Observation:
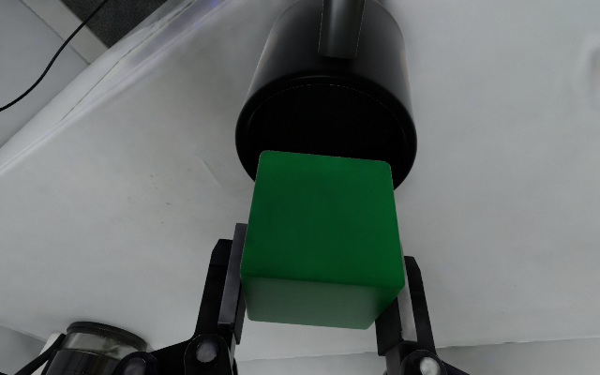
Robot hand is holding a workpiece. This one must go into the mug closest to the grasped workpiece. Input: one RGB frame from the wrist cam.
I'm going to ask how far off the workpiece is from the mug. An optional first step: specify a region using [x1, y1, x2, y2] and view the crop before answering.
[150, 10, 490, 350]
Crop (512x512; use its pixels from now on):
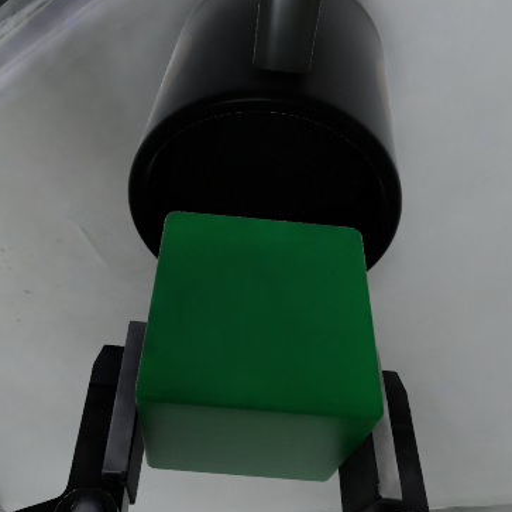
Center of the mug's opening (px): [259, 221]
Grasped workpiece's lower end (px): [253, 274]
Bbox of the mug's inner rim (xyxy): [139, 112, 386, 299]
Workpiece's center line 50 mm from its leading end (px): [247, 448]
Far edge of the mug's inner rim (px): [250, 298]
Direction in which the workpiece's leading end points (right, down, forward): [0.06, -0.80, 0.60]
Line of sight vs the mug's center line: 43 degrees
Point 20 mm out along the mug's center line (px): [254, 267]
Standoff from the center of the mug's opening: 23 mm
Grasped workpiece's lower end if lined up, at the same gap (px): [253, 274]
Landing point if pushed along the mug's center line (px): [260, 220]
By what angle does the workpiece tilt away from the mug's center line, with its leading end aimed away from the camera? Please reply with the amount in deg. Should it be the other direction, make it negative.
-5
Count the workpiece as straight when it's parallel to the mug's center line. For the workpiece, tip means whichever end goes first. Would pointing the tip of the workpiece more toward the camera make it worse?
Yes
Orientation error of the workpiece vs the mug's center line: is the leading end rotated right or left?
Left
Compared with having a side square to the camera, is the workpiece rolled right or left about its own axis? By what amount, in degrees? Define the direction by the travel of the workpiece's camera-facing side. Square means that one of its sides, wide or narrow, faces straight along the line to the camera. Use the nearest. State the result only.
Right, 6 degrees
